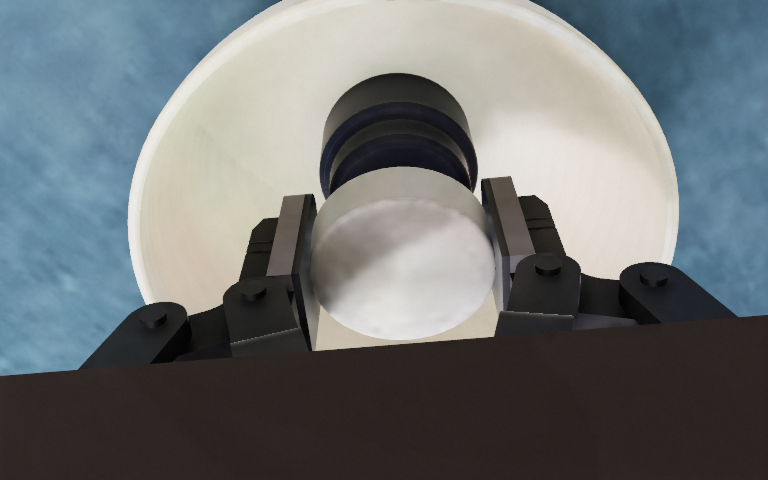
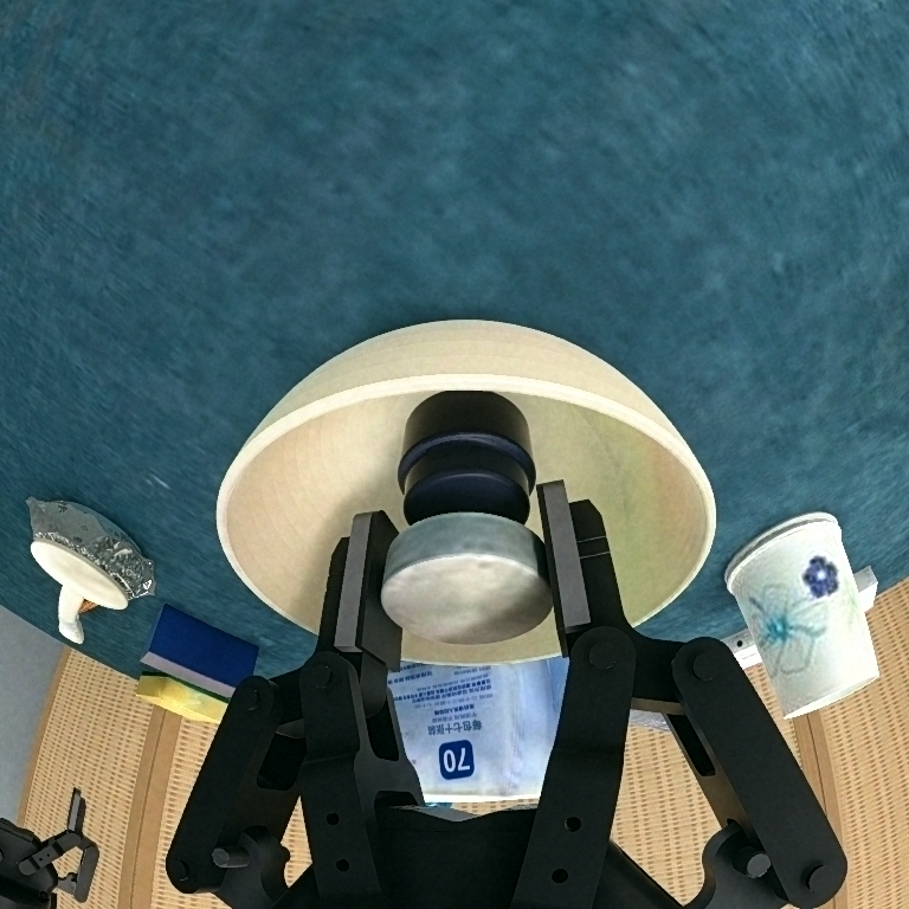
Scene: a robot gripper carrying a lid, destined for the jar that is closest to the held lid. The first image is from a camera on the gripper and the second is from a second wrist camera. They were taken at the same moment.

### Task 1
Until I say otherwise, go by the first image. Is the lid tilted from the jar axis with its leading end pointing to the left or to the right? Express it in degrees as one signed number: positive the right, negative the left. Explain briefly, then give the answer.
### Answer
Leading end at (400, 239)
10 mm back along its center line: (402, 268)
If it were straight, that would be at (402, 265)
The difference has a component of 0.4 px to the left
At about 4.64 px/mm, that's 0.4 / 4.64 = 0.1 mm
Its tail end leans asin(0.1 / 10) = 1° that way, so its leading end points to the right
Final answer: 1

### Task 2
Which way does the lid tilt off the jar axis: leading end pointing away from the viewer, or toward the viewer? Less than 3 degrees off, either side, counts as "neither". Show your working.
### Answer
If it were straight, the lid would be seen about 34° from end-on
It's seen about 39° from end-on
Its tail end leans 39 - 34 = 5° away from the viewer, so its leading end points toward the viewer
Final answer: Toward
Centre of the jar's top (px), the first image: (400, 202)
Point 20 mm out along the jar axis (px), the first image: (404, 249)
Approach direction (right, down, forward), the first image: [-0.02, -0.56, 0.83]
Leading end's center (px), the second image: (468, 565)
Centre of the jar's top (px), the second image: (466, 517)
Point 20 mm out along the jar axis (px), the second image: (465, 582)
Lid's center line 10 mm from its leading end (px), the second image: (467, 599)
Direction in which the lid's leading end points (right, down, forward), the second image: [0.04, -0.64, 0.77]
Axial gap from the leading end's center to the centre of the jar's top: 15.3 mm
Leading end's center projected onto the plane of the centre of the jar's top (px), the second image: (468, 516)
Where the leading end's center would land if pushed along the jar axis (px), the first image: (398, 203)

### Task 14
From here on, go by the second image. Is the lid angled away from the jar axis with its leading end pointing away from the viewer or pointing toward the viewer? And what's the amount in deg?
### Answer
Away, 5 degrees
